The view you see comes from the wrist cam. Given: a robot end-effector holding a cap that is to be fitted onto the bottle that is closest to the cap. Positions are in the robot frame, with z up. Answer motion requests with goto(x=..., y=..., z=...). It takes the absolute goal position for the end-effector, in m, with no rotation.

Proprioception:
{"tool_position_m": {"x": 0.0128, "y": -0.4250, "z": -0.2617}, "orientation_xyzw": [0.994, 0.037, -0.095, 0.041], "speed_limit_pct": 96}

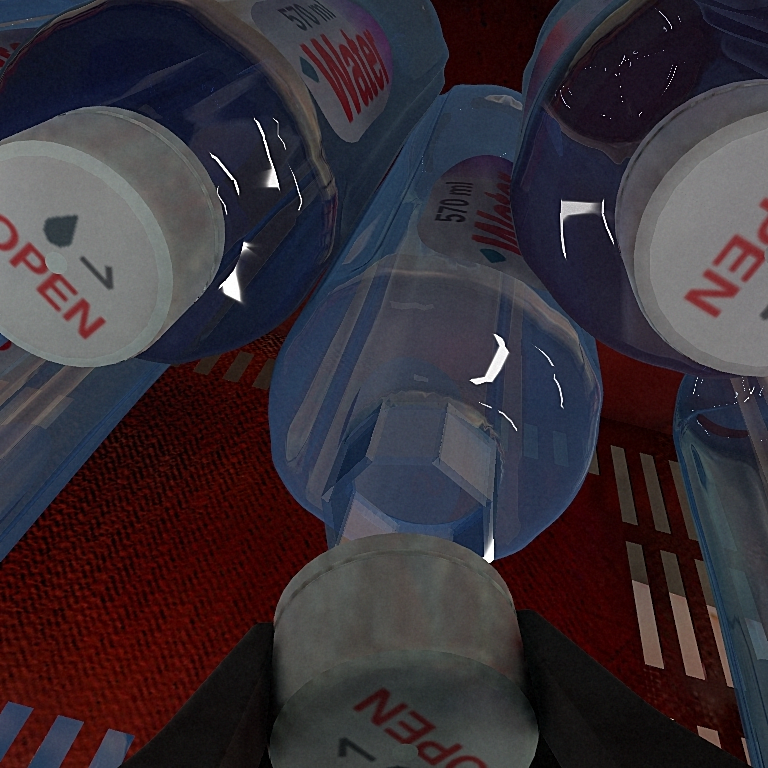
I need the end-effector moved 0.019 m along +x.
goto(x=0.0318, y=-0.4250, z=-0.2617)
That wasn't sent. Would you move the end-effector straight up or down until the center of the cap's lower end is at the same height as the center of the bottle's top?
goto(x=0.0128, y=-0.4250, z=-0.2766)
